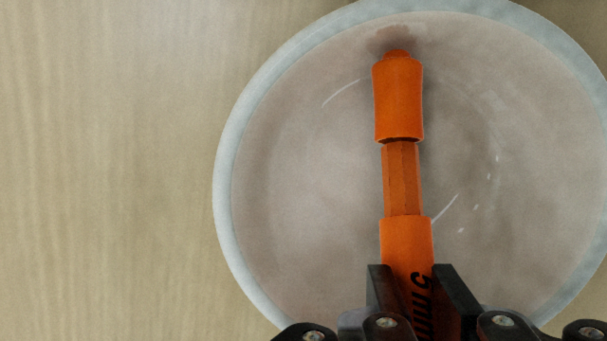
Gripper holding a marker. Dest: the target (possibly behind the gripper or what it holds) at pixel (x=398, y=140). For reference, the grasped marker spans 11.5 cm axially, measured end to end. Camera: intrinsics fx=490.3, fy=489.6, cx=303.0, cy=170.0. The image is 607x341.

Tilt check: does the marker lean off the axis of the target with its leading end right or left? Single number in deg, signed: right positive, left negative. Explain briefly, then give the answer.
Leading end at [399, 147]
50 mm back along its center line: [409, 287]
If it were straight, that would be at [403, 286]
The difference has a component of 5.4 px right
At about 2.96 px/mm, that's 5.4 / 2.96 = 1.8 mm
Its back end leans asin(1.8 / 50) = 2° that way, so its leading end points left
=> -2
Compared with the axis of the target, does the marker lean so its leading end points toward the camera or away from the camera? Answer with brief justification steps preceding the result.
If it were straight, the marker would be seen about 81° from end-on
It's seen about 71° from end-on
Its back end leans 81 - 71 = 10° toward the camera, so its leading end points away from the camera
=> away
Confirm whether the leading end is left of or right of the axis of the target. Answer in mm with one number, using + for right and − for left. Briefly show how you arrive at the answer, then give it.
Leading end at [399, 147], target at [398, 140]
Gap along the axis ≈ 1.8 mm
Pushed straight in, it lands at [399, 142]
Its miss has a component of 0.4 px right
Scale that way ≈ 2.81 px/mm
Offset = 0.4 / 2.81 = 0.1 mm
=> 0.1
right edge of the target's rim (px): [420, 140]
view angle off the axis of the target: 80°
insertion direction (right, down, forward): [-0.01, -0.99, 0.11]
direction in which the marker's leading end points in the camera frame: [-0.01, -0.96, 0.29]
